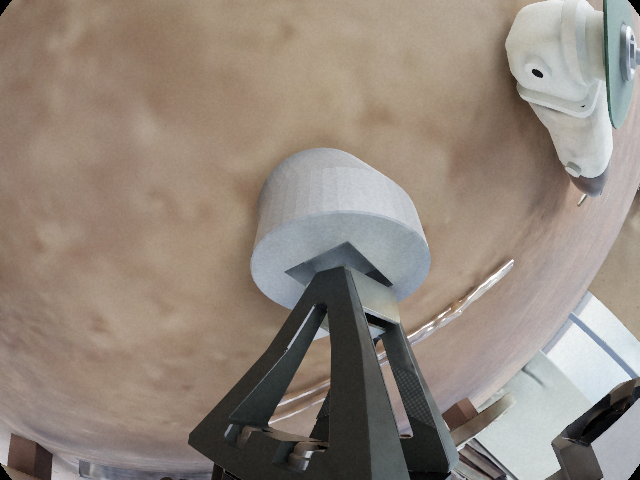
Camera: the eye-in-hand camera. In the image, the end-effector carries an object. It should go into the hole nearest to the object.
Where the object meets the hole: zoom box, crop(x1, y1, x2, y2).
crop(260, 160, 440, 340)
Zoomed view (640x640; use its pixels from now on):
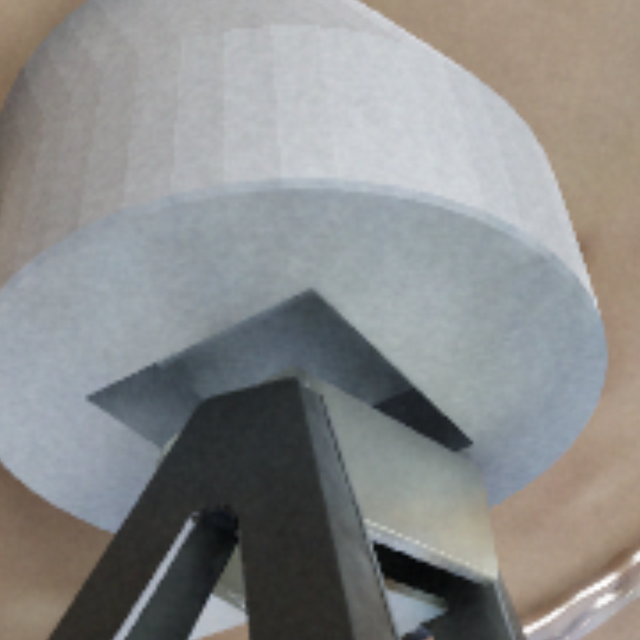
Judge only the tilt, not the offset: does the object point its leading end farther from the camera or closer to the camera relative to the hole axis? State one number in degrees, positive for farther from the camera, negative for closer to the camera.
-1
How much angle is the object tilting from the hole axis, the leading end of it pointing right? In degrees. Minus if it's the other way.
0
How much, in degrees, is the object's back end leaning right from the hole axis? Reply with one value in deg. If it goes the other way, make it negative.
0
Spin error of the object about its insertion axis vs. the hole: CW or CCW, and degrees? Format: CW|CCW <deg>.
CCW 11
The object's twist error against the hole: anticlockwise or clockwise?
The twist error is anticlockwise.
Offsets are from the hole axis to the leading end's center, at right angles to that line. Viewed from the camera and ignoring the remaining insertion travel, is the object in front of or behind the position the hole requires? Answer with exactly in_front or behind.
behind
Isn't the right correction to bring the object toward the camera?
Yes
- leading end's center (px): (321, 450)
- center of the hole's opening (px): (288, 423)
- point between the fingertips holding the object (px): (357, 468)
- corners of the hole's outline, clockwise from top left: (83, 397), (312, 287), (475, 444), (271, 519)
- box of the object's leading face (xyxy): [158, 356, 475, 521]
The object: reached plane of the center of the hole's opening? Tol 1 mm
yes
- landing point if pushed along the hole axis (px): (321, 446)
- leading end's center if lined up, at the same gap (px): (289, 428)
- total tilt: 1°
